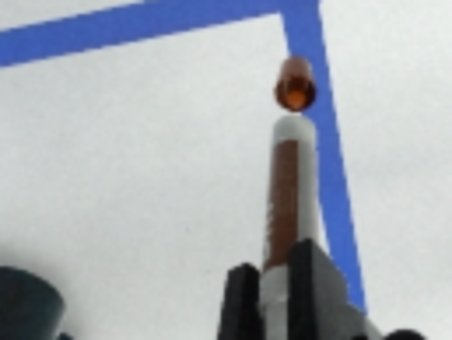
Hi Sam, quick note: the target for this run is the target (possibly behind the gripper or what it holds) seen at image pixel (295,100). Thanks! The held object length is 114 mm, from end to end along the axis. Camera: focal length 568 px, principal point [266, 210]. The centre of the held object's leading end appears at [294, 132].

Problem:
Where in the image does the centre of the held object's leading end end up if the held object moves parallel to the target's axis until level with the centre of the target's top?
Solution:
[294, 96]
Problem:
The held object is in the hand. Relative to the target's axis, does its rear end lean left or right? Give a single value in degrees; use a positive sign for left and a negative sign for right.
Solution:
0
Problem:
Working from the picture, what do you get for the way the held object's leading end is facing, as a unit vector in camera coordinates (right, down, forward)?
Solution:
[0.05, -0.65, 0.76]
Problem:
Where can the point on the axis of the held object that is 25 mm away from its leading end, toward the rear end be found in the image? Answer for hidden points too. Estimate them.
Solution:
[292, 170]
